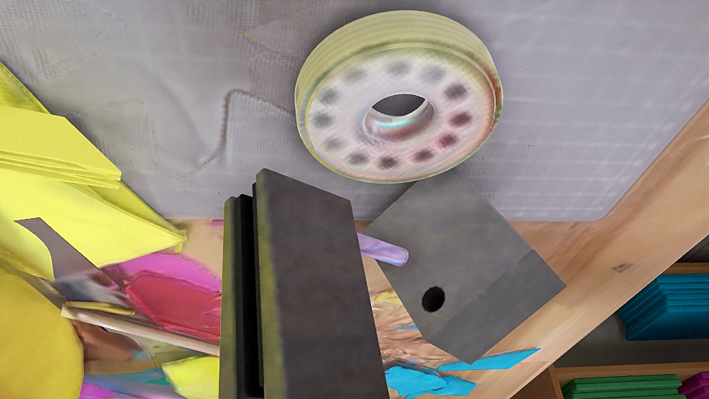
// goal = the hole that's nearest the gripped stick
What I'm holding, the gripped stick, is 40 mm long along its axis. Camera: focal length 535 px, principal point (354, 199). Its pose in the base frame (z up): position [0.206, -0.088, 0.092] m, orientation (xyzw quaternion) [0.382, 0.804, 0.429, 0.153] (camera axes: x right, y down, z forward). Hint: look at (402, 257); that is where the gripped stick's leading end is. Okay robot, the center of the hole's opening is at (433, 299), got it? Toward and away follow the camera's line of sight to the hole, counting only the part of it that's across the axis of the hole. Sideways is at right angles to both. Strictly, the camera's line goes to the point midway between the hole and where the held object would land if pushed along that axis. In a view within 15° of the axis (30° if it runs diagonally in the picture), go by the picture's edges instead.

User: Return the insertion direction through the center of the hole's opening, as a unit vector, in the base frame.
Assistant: [0.23, 0.97, 0.00]

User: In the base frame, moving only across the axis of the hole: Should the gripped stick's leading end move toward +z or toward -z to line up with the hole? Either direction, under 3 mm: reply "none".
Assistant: +z
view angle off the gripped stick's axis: 45.0°
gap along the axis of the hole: 11.1 mm

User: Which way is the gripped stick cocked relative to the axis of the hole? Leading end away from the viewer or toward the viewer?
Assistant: toward

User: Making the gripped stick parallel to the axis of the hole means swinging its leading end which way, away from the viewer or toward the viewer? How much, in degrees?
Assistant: 5.3° away
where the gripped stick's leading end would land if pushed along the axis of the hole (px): (419, 269)
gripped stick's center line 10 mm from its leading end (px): (380, 250)

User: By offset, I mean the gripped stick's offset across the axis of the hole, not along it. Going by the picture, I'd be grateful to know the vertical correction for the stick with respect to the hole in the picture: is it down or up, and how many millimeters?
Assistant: Down, 5.3 mm

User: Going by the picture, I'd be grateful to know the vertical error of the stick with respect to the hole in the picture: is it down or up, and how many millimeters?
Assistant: Up, 5.3 mm
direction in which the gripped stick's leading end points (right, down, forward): [0.73, 0.29, 0.62]

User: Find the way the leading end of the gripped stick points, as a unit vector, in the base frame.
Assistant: [0.01, 1.00, -0.07]

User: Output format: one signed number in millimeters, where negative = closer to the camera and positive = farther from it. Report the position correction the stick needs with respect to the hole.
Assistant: -11.1

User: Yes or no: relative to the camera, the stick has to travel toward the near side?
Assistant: Yes
